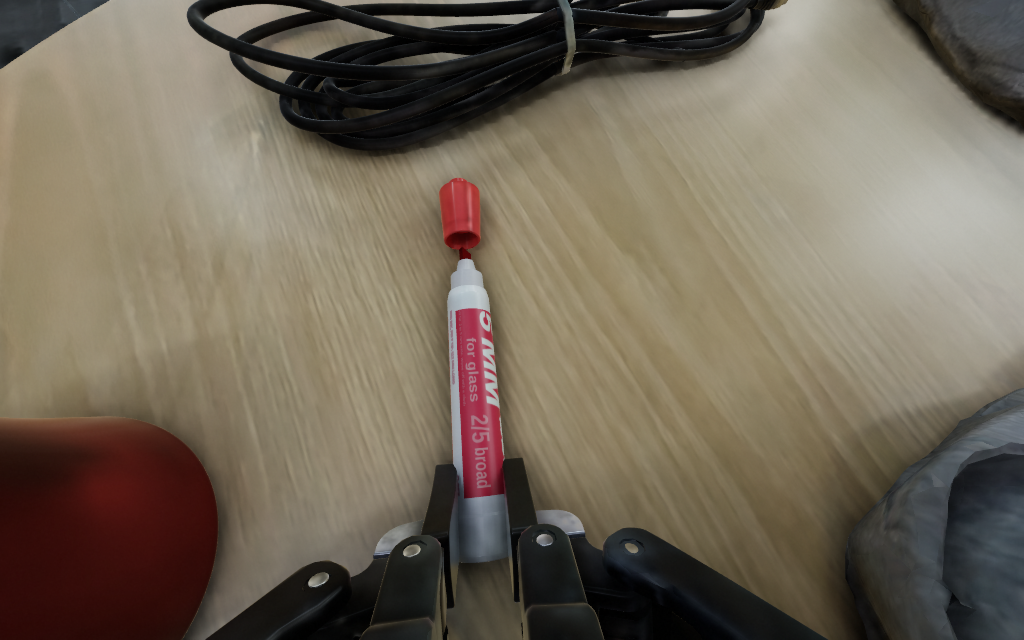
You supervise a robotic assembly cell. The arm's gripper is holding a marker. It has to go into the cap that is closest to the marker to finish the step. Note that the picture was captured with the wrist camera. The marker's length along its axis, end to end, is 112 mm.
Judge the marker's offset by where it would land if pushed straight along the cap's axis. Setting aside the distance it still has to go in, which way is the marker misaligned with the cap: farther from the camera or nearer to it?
Farther

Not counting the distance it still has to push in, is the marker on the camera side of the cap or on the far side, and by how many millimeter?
On the far side, 2 mm.

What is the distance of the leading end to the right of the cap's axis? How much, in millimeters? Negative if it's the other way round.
0

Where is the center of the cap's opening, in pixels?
(462, 240)

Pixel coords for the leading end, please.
(463, 248)

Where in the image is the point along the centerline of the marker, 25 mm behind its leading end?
(466, 303)

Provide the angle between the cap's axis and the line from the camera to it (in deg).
57

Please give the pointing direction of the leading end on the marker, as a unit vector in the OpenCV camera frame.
[-0.10, -0.92, 0.37]

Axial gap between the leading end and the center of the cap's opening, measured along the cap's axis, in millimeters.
3 mm

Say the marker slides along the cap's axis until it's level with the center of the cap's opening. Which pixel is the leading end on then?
(462, 243)
